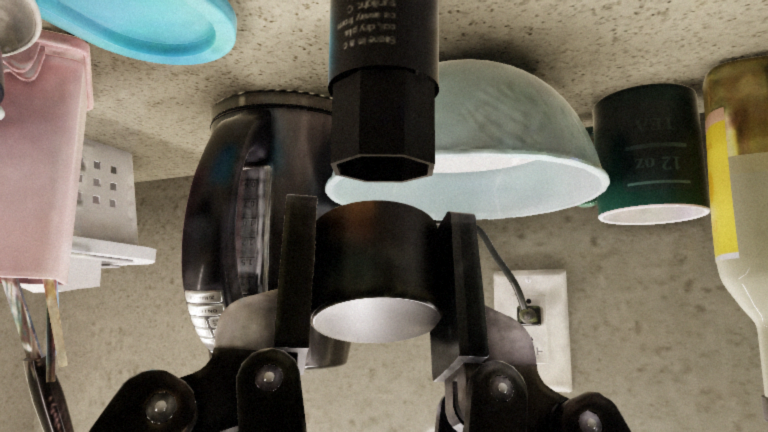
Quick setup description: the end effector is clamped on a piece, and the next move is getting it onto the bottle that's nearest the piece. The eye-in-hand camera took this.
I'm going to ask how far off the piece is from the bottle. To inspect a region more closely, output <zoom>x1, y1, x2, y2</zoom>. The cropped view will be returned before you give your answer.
<zoom>230, 150, 500, 420</zoom>
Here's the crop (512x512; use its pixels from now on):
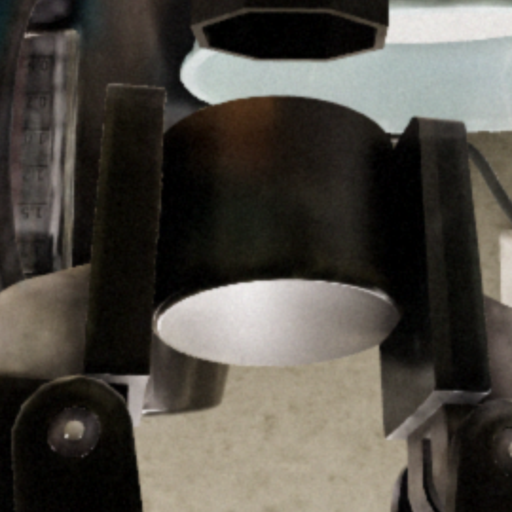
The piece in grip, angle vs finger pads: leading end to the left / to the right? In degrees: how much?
1 degree left
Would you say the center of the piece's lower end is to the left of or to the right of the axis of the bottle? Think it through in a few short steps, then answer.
Leading end at (274, 158), bottle at (290, 37)
Gap along the axis ≈ 16.0 mm
Pushed straight on, it lands at (275, 48)
Its miss has a component of 14.0 px to the left
Scale that way ≈ 7.1 px/mm
Offset = 14.0 / 7.1 = 2.0 mm
Final answer: left
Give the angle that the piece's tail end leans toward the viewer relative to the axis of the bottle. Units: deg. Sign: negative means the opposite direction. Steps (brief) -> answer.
If it were straight, the piece would be seen about 81° from end-on
It's seen about 61° from end-on
Its tail end leans 81 - 61 = 20° toward the viewer, so its leading end points away from the viewer
Final answer: 20
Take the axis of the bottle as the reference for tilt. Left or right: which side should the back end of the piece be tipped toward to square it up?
Left
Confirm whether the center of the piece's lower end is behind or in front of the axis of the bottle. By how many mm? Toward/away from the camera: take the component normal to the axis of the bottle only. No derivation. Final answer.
5.7 mm behind
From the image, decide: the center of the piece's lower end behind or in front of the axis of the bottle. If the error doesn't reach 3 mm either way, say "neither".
behind
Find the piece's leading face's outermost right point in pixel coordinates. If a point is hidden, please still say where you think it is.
(394, 157)
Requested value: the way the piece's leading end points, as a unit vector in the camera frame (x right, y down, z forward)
[-0.02, -0.85, 0.52]
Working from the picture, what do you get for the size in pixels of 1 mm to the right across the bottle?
7.2
